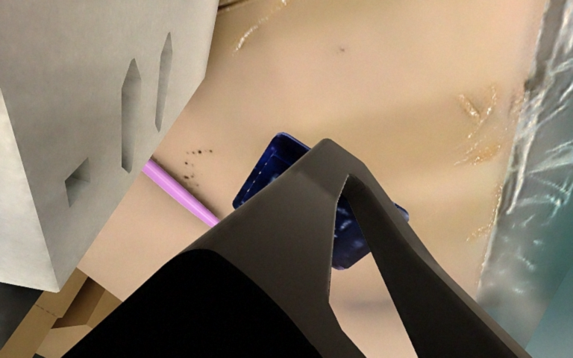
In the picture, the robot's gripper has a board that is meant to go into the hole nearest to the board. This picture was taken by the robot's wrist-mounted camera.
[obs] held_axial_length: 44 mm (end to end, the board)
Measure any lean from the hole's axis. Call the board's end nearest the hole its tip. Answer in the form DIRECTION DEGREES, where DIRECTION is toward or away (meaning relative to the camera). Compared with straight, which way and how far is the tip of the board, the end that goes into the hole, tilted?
away 4.1
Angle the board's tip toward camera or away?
toward
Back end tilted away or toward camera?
toward
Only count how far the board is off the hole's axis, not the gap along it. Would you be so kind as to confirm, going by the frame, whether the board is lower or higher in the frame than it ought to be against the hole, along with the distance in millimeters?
Lower, 2.7 mm
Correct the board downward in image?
No
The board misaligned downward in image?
Yes
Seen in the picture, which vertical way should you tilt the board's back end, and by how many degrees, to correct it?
Up, 14.6°
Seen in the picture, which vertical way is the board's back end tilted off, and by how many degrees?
Down, 14.6°
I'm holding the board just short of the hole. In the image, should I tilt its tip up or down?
Down
